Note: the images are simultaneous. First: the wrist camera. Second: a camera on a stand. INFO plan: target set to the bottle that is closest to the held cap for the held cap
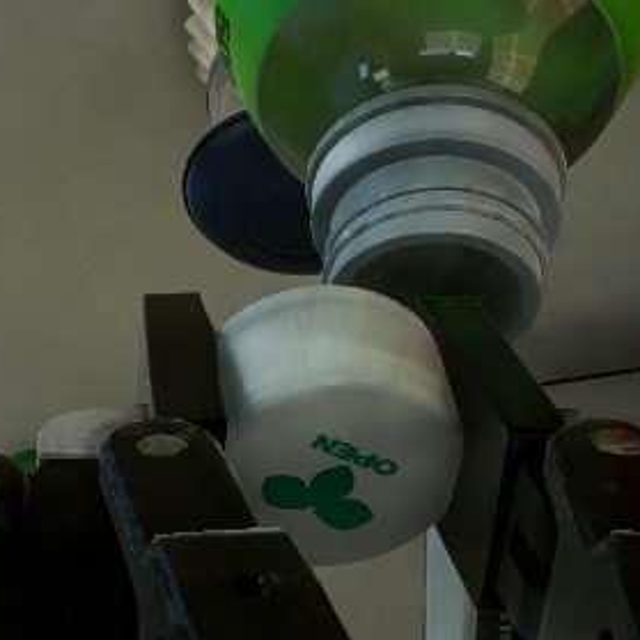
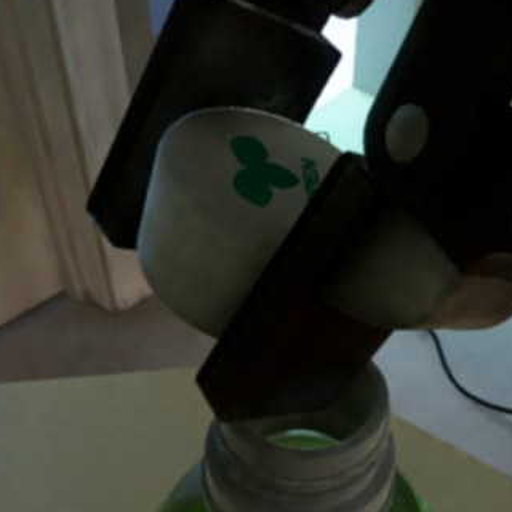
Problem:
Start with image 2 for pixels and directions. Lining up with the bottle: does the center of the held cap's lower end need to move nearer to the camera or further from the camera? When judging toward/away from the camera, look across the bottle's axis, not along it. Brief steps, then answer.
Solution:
Image 2: leading end at x=244, y=275, bottle at x=304, y=391
Image 1: leading end at x=312, y=382, bottle at x=432, y=303
Let g be the gap along the axis, d the offset away from image 2's camera, and s the offset to the right in image 2
s ≈ -8.4 mm
In image 2 it looks 16.1 mm out along the axis: 0.67 g + 0.75 d + 0.04 s = 16.1
In image 1 it looks 9.2 mm out along the axis: 0.76 g - 0.42 d - 0.49 s = 9.2
Solving: g = 12.6 mm, d = 10.7 mm
Answer: nearer

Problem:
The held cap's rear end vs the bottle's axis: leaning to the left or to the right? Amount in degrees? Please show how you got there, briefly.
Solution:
Leading end at x=244, y=275
10 mm back along its center line: x=263, y=220
If it were straight, that would be at x=241, y=216
The difference has a component of 22.3 px to the right
At about 7.67 px/mm, that's 22.3 / 7.67 = 2.9 mm
Its rear end leans asin(2.9 / 10) = 17° that way, so its leading end points to the left
Answer: right, 17°

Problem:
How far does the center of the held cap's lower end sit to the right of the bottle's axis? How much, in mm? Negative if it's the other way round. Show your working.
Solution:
Leading end at x=244, y=275, bottle at x=304, y=391
Gap along the axis ≈ 12.7 mm
Pushed straight on, it lands at x=247, y=339
Its miss has a component of 56.4 px to the left
Scale that way ≈ 6.68 px/mm
Offset = 56.4 / 6.68 = 8.4 mm
Answer: -8.4
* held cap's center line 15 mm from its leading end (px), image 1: x=330, y=467
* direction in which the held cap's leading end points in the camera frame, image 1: [0.01, -0.67, 0.74]
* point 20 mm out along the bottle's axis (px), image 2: x=307, y=287
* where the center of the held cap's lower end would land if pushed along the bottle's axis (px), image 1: x=318, y=301

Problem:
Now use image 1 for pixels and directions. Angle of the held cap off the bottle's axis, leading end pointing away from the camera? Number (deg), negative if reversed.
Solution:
13

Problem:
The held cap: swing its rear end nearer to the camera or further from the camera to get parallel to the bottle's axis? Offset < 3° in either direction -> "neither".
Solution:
further
